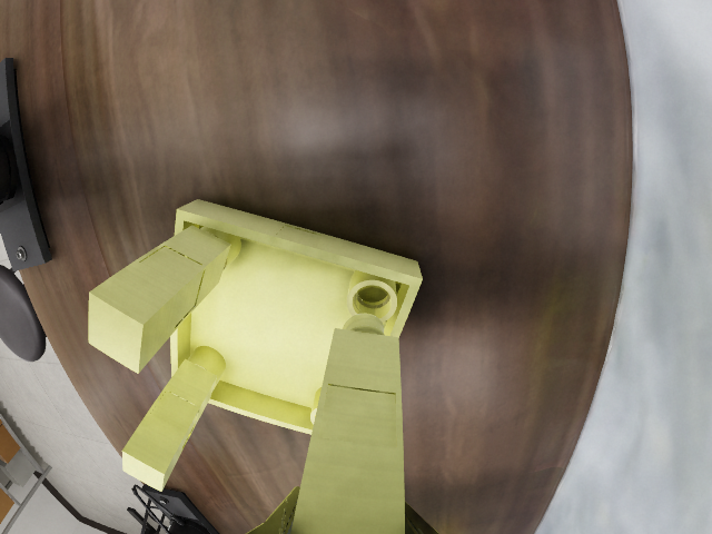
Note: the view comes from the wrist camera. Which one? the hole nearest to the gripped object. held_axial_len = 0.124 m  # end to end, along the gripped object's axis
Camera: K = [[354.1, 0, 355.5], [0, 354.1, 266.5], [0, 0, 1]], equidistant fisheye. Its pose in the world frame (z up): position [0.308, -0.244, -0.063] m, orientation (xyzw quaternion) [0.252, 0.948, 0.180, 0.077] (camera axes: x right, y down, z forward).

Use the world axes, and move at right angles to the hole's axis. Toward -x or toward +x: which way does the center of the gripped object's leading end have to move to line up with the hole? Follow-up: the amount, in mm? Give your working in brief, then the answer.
Move to the right ≈ 3.4 mm, along [-0.85, 0.53, 0.00]
Move further from the camera ≈ 3.3 mm, along [0.53, 0.85, 0.00]
x: 3.4 × -0.85 + 3.3 × 0.53 = -1.1 mm
Final answer: 1.1 mm -x

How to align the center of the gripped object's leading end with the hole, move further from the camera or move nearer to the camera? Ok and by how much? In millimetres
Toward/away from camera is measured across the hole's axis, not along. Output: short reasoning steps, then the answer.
Leading end at [365, 328], hole at [372, 302]
Gap along the axis ≈ 35.2 mm
Pushed straight in, it lands at [366, 298]
Its miss has a component of 4.7 px nearer to the camera
Scale that way ≈ 1.4 px/mm
Offset = 4.7 / 1.4 = 3.4 mm
Final answer: 3.4 mm further

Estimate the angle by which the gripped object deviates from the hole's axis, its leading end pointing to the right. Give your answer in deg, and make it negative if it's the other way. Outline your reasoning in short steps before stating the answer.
Leading end at [365, 328]
50 mm back along its center line: [359, 393]
If it were straight, that would be at [361, 390]
The difference has a component of 1.8 px to the left
At about 2.37 px/mm, that's 1.8 / 2.37 = 0.8 mm
Its back end leans asin(0.8 / 50) = 1° that way, so its leading end points to the right
Final answer: 1

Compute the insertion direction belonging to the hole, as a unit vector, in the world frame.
[0.00, 0.00, -1.00]

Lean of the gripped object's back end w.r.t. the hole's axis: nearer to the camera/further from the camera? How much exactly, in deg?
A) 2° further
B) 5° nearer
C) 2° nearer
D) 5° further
A

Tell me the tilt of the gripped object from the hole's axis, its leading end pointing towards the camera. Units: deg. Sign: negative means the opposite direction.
2

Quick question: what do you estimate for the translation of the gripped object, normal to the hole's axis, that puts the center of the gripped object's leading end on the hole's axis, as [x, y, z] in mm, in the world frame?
[-1.1, 4.6, 0.0]

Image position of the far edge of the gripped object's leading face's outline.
[364, 343]

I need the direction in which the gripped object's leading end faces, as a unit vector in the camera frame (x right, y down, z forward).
[0.07, -0.41, 0.91]

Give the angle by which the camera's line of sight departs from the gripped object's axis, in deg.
34

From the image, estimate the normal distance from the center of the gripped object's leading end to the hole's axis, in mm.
4.8
